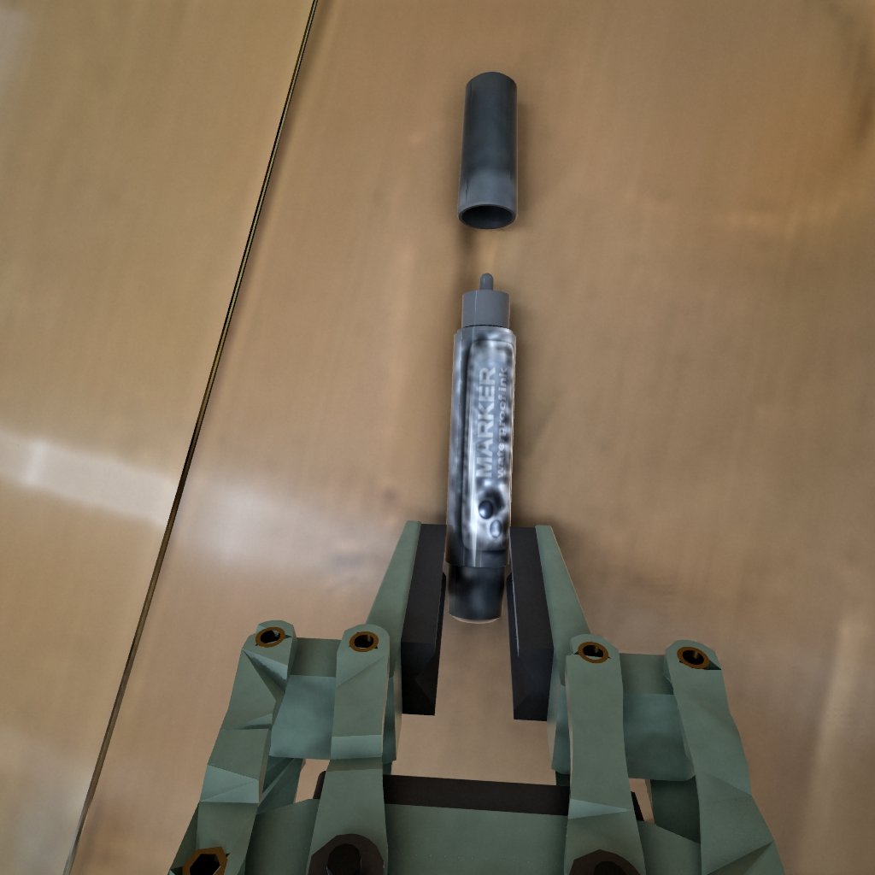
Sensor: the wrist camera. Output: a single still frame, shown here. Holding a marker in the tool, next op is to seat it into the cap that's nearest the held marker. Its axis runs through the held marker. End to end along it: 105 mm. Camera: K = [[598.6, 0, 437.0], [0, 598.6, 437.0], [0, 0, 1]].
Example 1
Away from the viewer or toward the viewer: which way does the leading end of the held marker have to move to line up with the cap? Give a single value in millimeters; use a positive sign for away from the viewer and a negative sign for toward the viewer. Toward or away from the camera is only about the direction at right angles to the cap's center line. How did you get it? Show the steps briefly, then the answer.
Leading end at [487, 273], cap at [487, 217]
Gap along the axis ≈ 19.2 mm
Pushed straight in, it lands at [488, 213]
Its miss has a component of 4.3 px toward the viewer
Scale that way ≈ 1.42 px/mm
Offset = 4.3 / 1.42 = 3.0 mm
=> 3.0
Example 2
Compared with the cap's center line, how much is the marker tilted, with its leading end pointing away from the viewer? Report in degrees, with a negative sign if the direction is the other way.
-2
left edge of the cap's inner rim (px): [461, 217]
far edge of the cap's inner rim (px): [486, 228]
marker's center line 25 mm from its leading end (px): [484, 353]
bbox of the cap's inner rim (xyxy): [462, 205, 512, 228]
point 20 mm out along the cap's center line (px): [485, 279]
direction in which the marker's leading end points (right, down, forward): [0.04, -1.00, 0.04]
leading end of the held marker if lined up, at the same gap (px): [485, 276]
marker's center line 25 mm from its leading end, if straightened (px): [484, 353]
